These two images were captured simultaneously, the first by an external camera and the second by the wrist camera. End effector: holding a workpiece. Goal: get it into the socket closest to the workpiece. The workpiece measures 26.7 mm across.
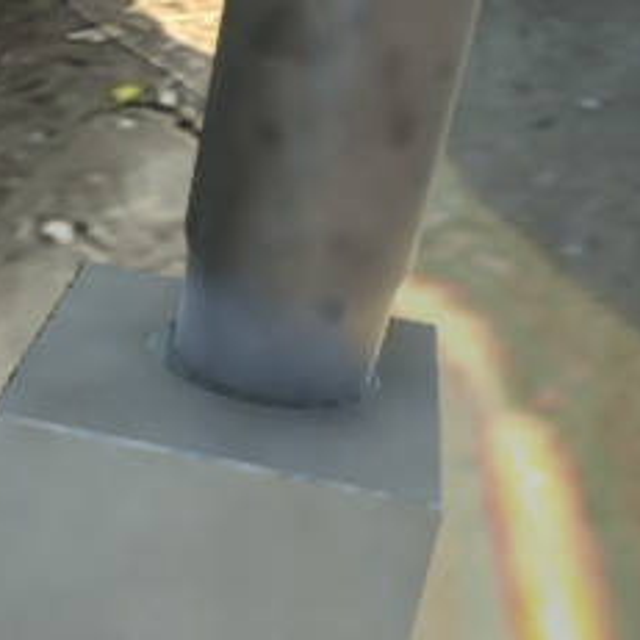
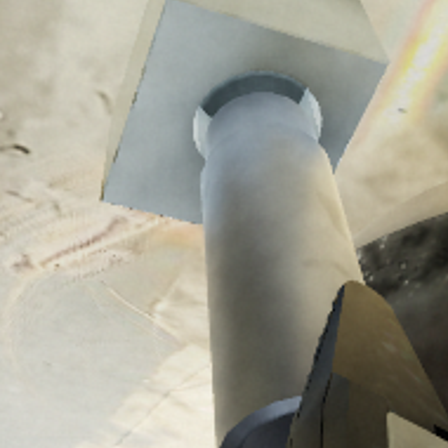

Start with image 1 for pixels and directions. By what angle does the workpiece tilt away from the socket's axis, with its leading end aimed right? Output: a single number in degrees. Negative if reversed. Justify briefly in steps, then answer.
Leading end at (272, 355)
30 mm back along its center line: (324, 117)
If it were straight, that would be at (320, 115)
The difference has a component of 4.1 px right
At about 8.97 px/mm, that's 4.1 / 8.97 = 0.5 mm
Its rear end leans asin(0.5 / 30) = 1° that way, so its leading end points left
Final answer: -1

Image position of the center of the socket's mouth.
(264, 358)

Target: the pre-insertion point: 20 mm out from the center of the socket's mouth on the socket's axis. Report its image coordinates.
(294, 204)

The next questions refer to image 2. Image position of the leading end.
(259, 138)

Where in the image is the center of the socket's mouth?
(257, 127)

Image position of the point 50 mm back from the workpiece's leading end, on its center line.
(287, 306)

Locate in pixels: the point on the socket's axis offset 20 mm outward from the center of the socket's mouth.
(266, 181)

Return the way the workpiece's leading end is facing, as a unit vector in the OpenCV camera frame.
[-0.07, -0.56, 0.82]

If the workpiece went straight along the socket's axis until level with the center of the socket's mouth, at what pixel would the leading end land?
(259, 135)

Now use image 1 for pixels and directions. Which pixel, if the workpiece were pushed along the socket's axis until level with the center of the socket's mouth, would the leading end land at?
(270, 365)

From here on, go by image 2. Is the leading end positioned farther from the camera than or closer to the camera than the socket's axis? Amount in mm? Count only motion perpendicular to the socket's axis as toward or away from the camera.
farther, 2.1 mm

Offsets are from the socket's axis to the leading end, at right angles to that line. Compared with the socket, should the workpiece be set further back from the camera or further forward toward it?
Further forward
